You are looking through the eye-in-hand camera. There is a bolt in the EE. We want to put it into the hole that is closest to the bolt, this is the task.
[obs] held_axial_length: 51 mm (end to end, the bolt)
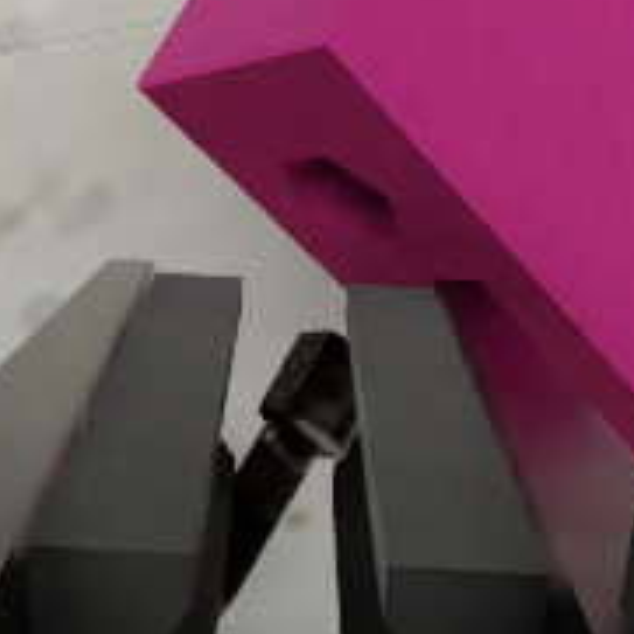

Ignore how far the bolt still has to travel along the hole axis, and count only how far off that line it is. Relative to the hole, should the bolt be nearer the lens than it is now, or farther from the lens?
Nearer
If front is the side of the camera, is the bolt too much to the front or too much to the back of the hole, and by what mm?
Too much to the back, 1.4 mm.
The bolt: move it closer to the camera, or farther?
Closer
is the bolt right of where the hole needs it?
yes
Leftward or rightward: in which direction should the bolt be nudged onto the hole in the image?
Leftward
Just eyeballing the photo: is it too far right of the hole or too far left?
It's too far right.
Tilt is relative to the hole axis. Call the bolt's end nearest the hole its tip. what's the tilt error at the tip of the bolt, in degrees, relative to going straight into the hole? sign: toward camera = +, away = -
-3°
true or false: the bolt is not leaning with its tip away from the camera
false
